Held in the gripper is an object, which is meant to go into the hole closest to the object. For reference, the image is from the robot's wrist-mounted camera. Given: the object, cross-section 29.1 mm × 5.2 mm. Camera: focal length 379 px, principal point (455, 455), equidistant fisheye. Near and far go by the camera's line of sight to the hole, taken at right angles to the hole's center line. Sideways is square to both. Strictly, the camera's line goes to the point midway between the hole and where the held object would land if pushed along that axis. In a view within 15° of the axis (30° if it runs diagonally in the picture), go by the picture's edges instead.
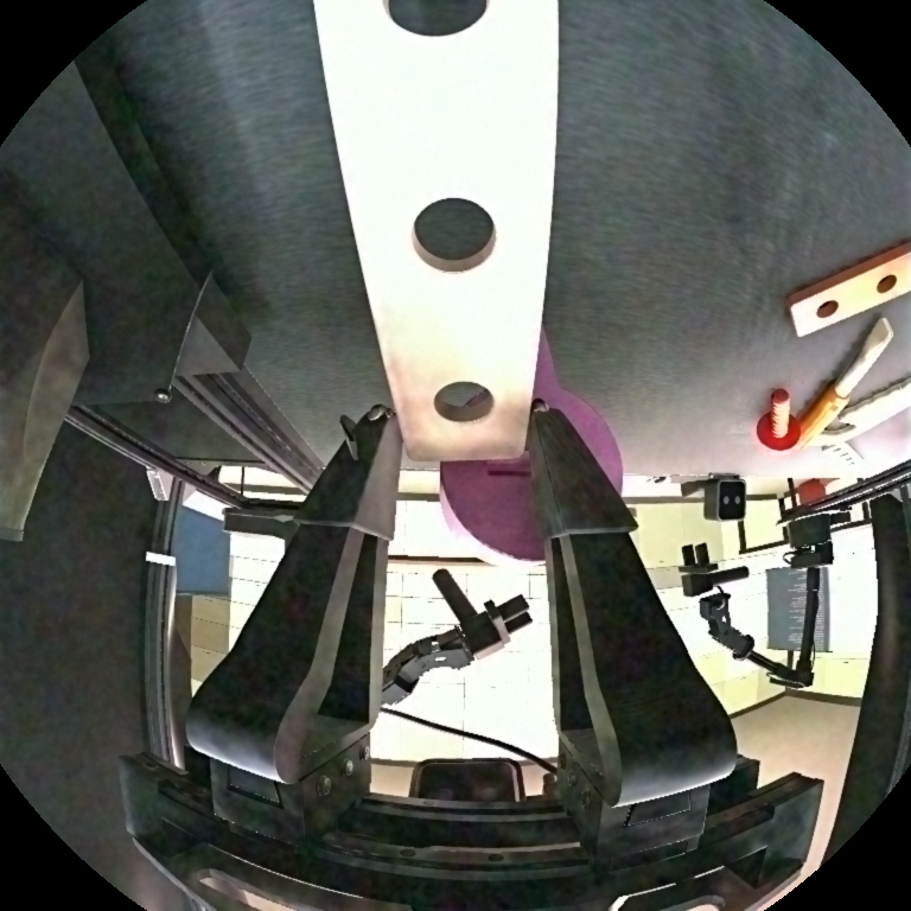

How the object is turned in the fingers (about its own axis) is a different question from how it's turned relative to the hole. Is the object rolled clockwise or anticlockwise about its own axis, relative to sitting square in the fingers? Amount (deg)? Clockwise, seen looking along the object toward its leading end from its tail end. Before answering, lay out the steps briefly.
Across its leading end, its midline runs from (412, 454) to (520, 450)
Square in the fingers, that would run from (412, 453) to (520, 452)
So it's rolled about 2° anticlockwise
Answer: anticlockwise, 2°
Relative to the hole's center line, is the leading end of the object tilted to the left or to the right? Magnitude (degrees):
right, 13°
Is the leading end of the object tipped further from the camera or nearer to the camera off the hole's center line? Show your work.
Leading end at (466, 452)
50 mm back along its center line: (455, 272)
If it were straight, that would be at (492, 328)
The difference has a component of 48.0 px further from the camera
At about 5.03 px/mm, that's 48.0 / 5.03 = 9.5 mm
Its tail end leans asin(9.5 / 50) = 11° that way, so its leading end points nearer to the camera
Answer: nearer
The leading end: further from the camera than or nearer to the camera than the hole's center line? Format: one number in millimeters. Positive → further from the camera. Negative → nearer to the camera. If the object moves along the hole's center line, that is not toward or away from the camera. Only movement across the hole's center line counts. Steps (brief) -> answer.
Leading end at (466, 452), hole at (537, 463)
Gap along the axis ≈ 20.3 mm
Pushed straight in, it lands at (461, 475)
Its miss has a component of 46.2 px nearer to the camera
Scale that way ≈ 3.02 px/mm
Offset = 46.2 / 3.02 = 15.3 mm
Answer: -15.3
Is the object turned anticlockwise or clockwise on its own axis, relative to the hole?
anticlockwise
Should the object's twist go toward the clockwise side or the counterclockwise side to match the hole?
clockwise
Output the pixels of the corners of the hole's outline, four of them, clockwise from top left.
(487, 449), (583, 453), (585, 477), (487, 475)
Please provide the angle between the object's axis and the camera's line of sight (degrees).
36°
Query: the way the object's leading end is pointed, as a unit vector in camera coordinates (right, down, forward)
[0.05, 0.58, 0.81]
